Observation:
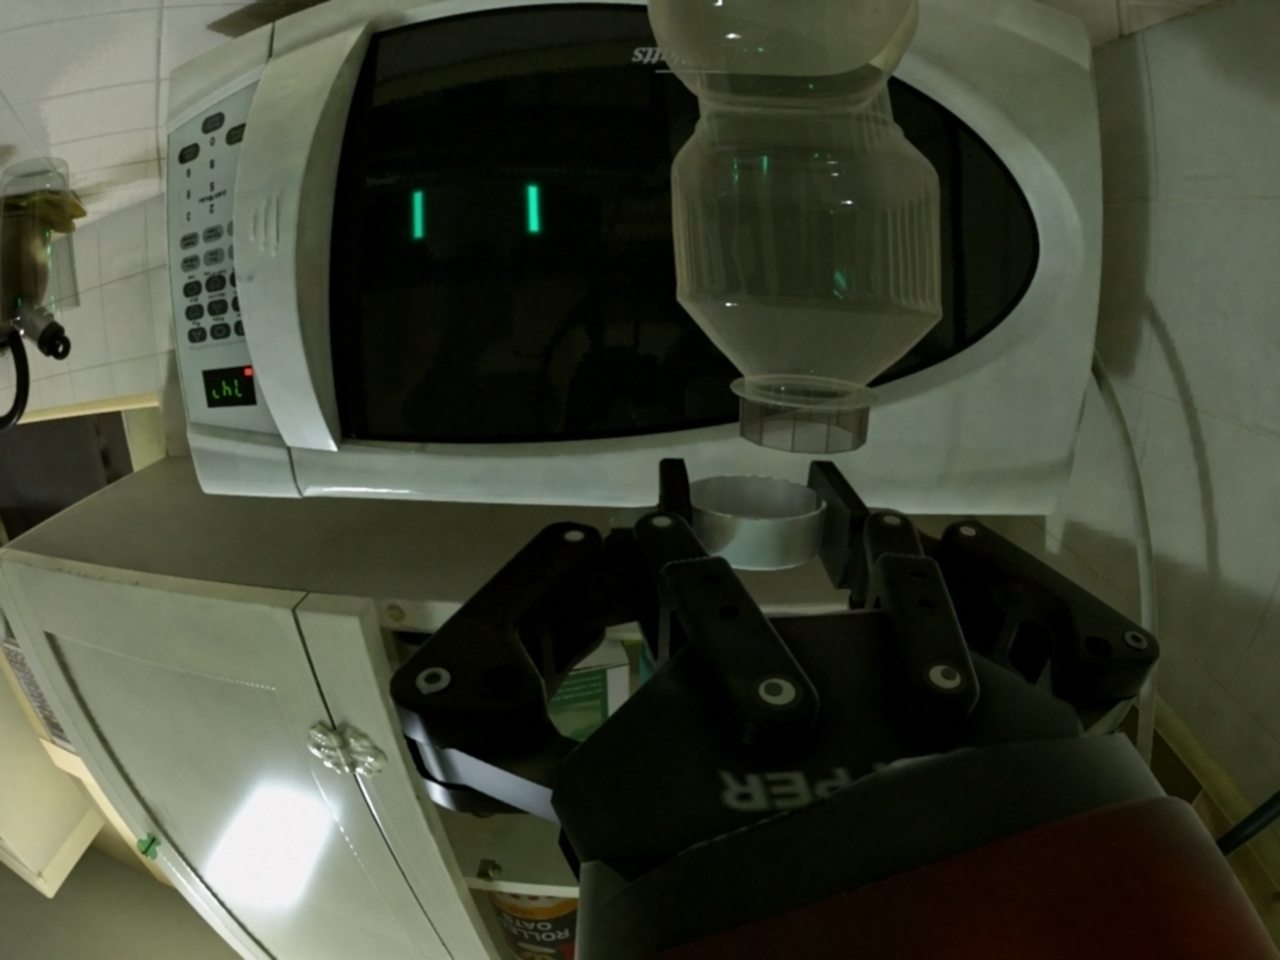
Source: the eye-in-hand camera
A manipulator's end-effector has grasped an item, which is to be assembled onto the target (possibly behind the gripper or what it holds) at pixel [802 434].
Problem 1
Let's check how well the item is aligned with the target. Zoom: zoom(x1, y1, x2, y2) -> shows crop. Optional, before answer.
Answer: zoom(580, 270, 940, 630)
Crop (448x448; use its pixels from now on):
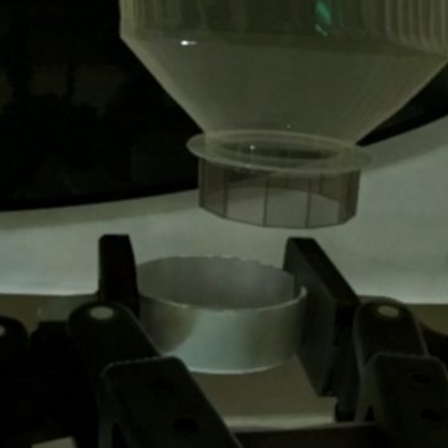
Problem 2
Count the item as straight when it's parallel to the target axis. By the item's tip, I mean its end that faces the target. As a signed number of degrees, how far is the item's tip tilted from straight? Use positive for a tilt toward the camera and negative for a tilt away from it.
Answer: -4°
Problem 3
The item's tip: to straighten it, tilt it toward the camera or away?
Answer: Toward, by 4°.
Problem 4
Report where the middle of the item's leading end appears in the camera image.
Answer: (216, 279)
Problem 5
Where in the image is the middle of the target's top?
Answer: (276, 205)
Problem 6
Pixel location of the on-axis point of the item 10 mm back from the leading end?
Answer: (212, 322)
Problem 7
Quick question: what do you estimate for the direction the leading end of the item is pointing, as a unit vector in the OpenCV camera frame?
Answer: [0.01, -0.96, -0.28]
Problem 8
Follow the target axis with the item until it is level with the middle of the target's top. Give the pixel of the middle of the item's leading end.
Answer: (220, 204)
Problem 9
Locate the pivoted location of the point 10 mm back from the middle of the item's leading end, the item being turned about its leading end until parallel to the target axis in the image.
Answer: (213, 321)
